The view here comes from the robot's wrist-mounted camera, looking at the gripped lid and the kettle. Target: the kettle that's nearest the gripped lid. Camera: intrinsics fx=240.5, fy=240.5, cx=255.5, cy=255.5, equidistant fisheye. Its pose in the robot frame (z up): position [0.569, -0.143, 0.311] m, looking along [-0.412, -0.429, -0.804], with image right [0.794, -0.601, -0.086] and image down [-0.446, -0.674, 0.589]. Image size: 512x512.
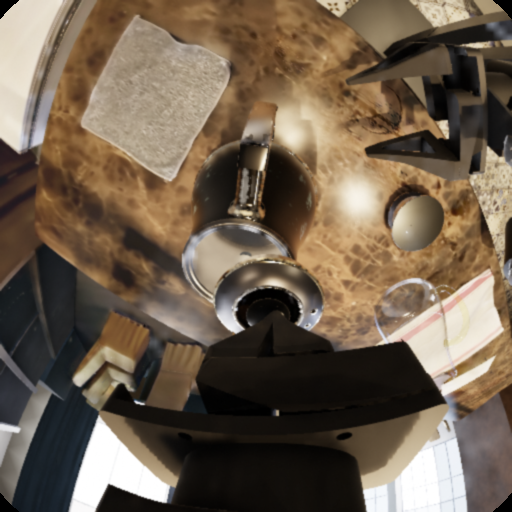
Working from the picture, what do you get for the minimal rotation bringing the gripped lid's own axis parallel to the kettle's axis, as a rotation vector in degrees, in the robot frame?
[4, -4, 0]

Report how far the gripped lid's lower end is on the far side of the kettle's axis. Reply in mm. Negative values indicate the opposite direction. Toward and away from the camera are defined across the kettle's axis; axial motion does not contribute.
4.2

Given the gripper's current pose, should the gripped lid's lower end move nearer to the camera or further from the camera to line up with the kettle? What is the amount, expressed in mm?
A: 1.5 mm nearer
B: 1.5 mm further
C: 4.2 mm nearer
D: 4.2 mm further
C

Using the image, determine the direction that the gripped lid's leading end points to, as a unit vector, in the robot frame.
[-0.07, -0.07, -0.99]

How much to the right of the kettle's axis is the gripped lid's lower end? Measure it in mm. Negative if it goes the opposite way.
26.1

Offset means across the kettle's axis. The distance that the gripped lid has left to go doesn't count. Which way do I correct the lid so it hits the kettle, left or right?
left

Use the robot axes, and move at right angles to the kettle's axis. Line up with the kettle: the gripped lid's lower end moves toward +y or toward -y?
+y

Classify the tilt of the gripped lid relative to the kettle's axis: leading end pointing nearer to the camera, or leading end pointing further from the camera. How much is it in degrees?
6° further

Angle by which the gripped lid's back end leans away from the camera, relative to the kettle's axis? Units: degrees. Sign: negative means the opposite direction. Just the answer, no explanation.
-6

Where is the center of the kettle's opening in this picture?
[237, 273]

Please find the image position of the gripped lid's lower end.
[269, 293]

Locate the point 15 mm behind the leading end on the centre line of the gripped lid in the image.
[268, 307]

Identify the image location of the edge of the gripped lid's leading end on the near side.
[276, 253]

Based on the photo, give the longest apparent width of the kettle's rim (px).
107

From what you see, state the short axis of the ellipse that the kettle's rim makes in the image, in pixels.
81

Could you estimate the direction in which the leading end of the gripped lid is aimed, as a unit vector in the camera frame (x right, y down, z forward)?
[0.07, -0.50, 0.86]

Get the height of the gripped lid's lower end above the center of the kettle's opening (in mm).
12.9

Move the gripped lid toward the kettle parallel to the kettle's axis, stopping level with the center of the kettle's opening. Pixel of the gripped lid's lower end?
[269, 282]

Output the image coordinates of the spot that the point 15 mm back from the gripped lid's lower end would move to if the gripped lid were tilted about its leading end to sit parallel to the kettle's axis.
[268, 308]
